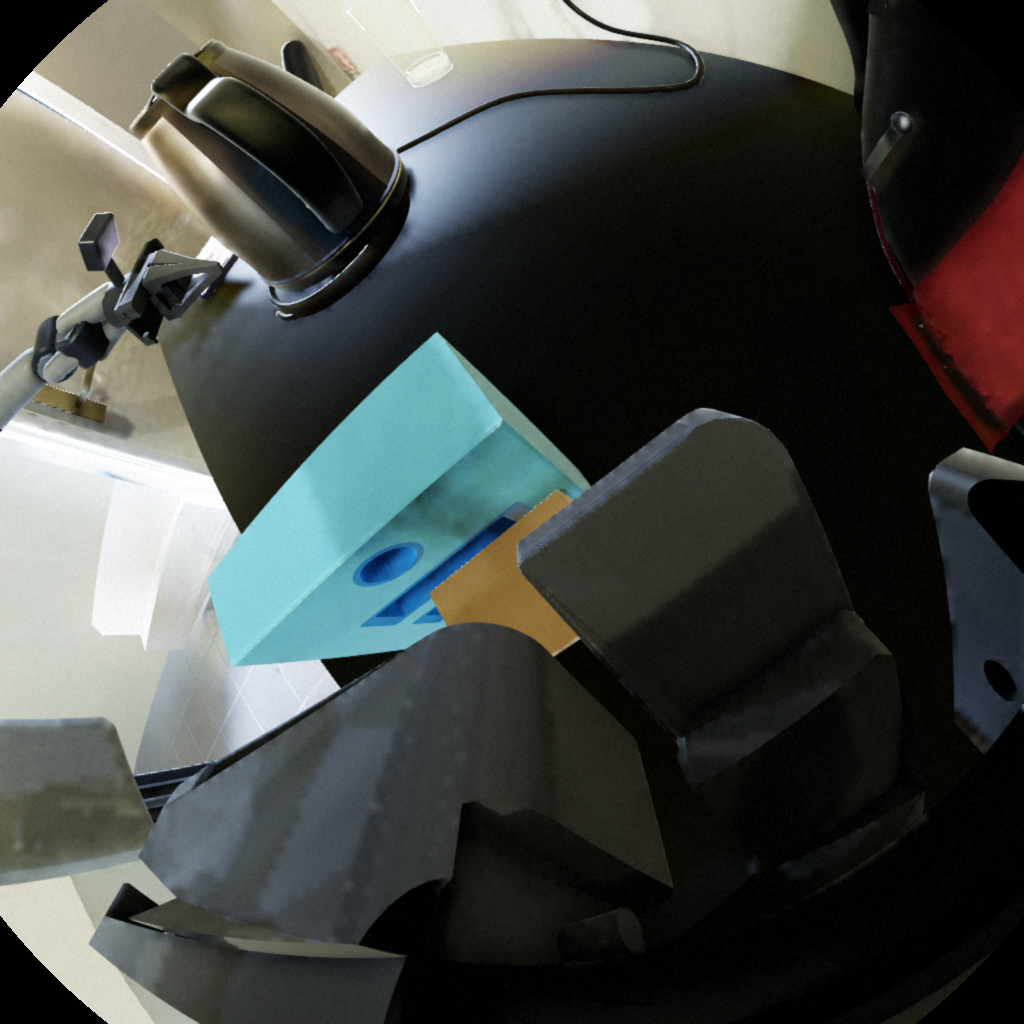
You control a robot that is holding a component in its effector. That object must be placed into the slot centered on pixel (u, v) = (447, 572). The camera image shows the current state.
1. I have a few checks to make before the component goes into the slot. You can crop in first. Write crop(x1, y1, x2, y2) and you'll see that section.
crop(300, 400, 660, 760)
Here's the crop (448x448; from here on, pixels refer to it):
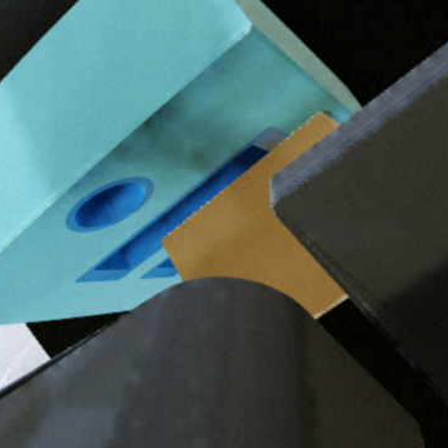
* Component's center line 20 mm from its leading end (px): [293, 254]
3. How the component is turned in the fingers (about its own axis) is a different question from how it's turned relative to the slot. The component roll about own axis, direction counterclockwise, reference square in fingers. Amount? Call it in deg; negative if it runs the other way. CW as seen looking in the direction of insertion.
2.3
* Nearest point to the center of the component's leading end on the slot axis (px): [188, 223]
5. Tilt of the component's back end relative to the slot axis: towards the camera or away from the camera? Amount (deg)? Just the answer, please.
0.2° towards
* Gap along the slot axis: 2.5 mm
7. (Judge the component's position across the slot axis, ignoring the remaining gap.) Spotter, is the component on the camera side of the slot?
Yes
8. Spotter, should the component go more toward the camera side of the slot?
No
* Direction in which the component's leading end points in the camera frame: [-0.52, -0.77, 0.37]
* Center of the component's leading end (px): [247, 181]
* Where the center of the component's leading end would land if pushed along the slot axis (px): [241, 172]
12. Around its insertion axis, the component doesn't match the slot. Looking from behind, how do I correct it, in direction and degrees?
Clockwise by 1.8°
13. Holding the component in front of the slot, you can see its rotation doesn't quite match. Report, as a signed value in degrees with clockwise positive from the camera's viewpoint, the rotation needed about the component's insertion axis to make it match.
+1.8 degrees
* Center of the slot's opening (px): [183, 214]
